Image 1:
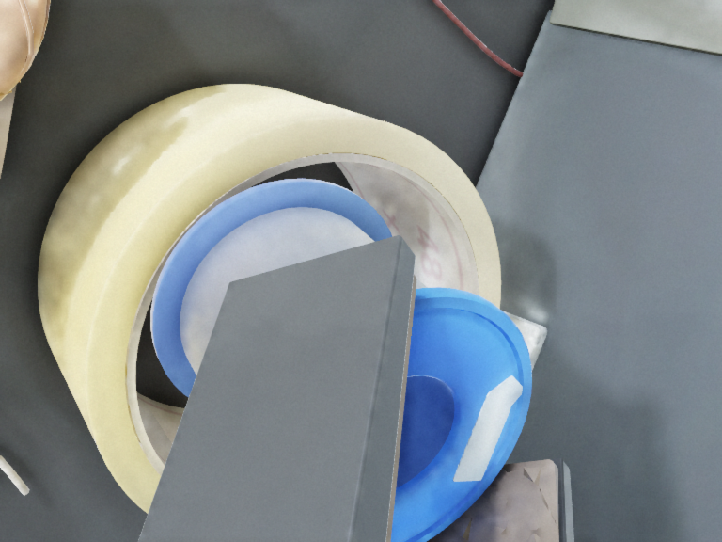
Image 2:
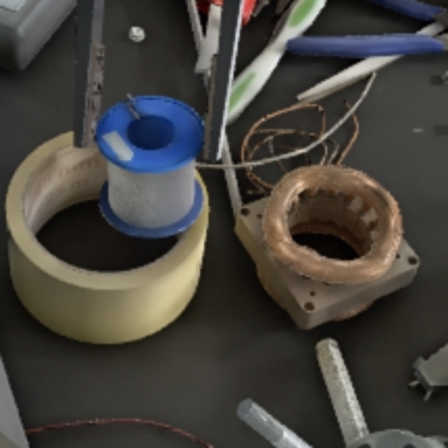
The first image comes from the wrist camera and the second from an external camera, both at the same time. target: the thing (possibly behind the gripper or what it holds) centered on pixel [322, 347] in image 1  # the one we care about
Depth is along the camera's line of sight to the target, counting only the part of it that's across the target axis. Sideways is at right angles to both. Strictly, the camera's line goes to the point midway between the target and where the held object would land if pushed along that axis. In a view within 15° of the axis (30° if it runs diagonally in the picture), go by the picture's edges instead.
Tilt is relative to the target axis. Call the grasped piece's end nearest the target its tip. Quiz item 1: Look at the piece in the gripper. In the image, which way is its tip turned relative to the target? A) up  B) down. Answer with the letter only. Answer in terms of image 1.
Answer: A
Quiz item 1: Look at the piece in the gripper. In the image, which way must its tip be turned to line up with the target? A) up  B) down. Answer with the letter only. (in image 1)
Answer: B
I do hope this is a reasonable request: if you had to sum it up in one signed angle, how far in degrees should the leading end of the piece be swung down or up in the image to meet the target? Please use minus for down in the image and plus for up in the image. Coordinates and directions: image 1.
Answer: -6.4°
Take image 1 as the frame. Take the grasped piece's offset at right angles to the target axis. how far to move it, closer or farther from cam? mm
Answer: farther, 20.4 mm
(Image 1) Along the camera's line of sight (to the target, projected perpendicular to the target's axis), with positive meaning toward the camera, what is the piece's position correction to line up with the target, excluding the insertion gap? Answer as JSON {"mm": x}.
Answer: {"mm": -20.4}
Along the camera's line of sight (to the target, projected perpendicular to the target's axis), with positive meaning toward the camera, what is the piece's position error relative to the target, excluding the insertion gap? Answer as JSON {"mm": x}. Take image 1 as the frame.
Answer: {"mm": 20.4}
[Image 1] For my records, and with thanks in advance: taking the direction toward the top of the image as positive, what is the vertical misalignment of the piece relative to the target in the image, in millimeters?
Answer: +1.5 mm
